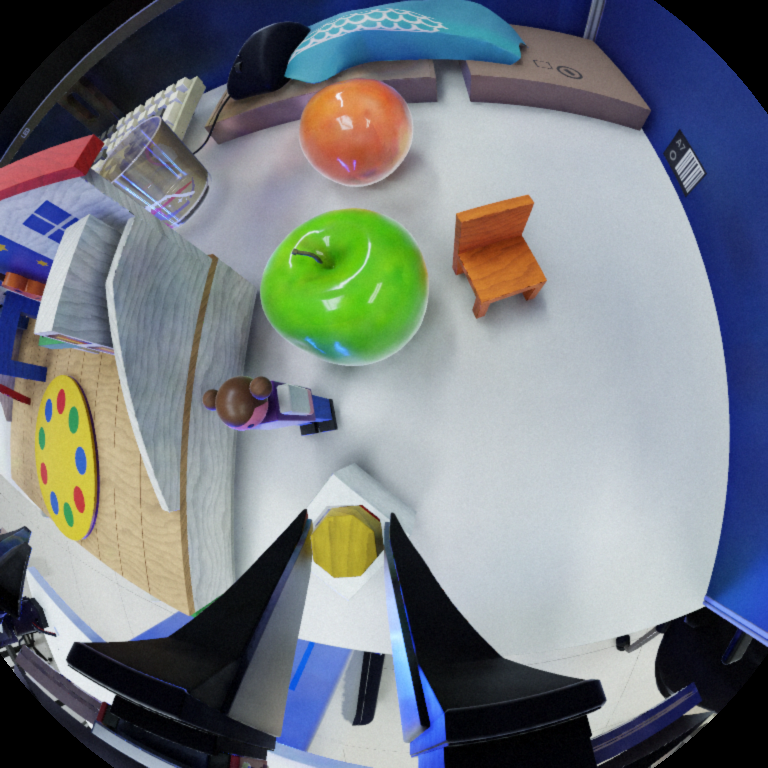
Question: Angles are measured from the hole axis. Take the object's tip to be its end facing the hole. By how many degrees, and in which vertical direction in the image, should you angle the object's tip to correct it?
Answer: 12° up

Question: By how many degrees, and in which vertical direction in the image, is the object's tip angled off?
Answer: 12° down

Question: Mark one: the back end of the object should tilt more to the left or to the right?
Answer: left

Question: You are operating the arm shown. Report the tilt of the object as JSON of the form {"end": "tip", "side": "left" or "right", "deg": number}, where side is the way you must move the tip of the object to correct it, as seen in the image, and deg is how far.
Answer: {"end": "tip", "side": "right", "deg": 9}

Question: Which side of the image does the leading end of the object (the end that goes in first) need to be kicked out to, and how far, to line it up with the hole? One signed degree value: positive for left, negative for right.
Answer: -9°

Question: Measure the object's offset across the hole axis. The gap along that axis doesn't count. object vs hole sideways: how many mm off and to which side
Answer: 10.1 mm, right

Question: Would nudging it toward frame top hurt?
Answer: Yes

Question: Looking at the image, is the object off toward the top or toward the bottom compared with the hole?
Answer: It's off toward the top of the image.
